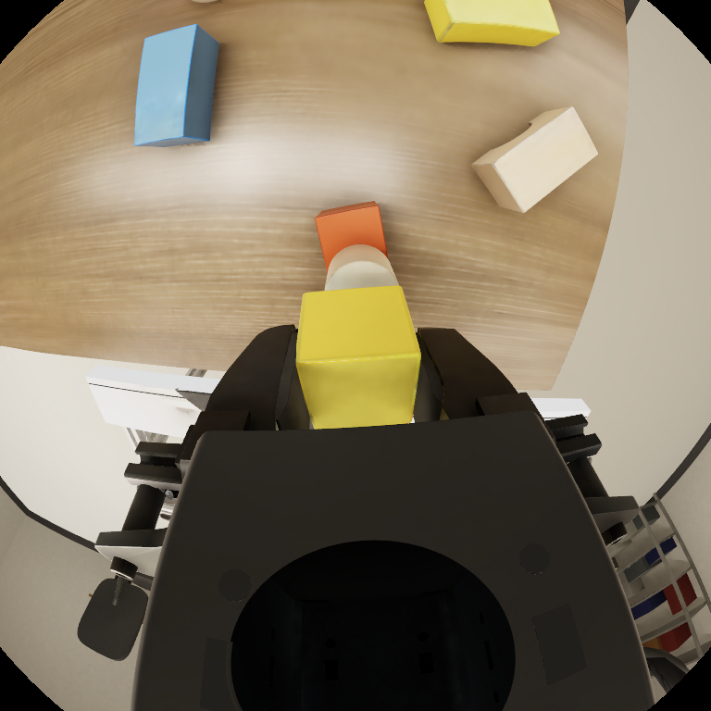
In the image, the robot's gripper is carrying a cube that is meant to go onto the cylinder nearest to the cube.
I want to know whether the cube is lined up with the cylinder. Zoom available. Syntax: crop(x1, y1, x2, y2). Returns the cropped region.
crop(250, 220, 490, 460)
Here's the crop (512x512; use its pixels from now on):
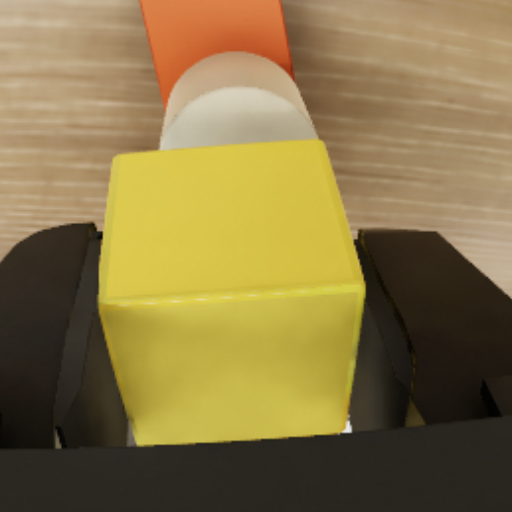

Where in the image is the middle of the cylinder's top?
(239, 167)

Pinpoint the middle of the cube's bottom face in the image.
(224, 224)

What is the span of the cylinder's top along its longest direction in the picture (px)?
166

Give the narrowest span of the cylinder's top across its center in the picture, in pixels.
154

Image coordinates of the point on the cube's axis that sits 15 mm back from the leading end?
(229, 296)

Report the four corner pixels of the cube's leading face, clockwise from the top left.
(111, 152), (324, 135), (318, 286), (140, 299)

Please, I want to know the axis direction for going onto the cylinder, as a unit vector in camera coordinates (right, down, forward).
[-0.01, -0.53, 0.85]

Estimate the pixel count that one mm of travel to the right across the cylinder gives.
5.6

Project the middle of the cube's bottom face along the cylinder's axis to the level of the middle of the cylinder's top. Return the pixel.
(222, 171)

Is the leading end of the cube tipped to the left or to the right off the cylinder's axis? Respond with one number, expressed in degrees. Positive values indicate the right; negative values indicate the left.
-1

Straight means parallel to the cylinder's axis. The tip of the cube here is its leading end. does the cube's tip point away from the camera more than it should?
no

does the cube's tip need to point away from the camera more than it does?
yes

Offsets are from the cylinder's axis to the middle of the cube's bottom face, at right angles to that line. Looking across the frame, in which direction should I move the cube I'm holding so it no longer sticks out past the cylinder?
To the right.

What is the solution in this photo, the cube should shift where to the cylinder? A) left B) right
B

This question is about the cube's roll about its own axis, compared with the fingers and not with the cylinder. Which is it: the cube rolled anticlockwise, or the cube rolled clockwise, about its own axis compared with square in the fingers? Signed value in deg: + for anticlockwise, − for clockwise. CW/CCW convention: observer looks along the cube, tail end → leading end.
1

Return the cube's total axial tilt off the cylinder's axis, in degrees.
13
